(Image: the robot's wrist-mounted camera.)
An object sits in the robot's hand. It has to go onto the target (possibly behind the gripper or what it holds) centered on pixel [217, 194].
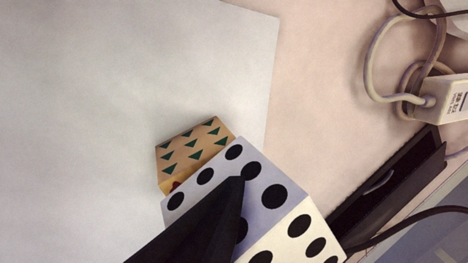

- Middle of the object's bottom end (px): (227, 194)
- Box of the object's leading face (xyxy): [158, 133, 280, 245]
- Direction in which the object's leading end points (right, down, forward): [-0.40, -0.36, 0.84]
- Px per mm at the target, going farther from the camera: 1.2
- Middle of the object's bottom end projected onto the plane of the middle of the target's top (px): (220, 182)
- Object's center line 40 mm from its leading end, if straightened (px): (253, 246)
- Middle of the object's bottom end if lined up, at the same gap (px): (223, 207)
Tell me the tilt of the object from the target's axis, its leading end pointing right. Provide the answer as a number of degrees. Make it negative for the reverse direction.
-4
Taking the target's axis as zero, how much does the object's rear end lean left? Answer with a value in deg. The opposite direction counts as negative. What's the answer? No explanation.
-4
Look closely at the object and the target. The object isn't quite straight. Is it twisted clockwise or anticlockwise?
anticlockwise
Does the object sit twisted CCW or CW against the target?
It sits twisted 12° CCW.
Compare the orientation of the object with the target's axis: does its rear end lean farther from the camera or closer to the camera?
Farther
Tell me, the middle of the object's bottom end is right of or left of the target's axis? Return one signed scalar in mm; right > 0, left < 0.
5
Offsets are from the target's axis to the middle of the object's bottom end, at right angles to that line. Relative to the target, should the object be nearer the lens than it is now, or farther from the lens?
Farther
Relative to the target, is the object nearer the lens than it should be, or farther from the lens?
Nearer
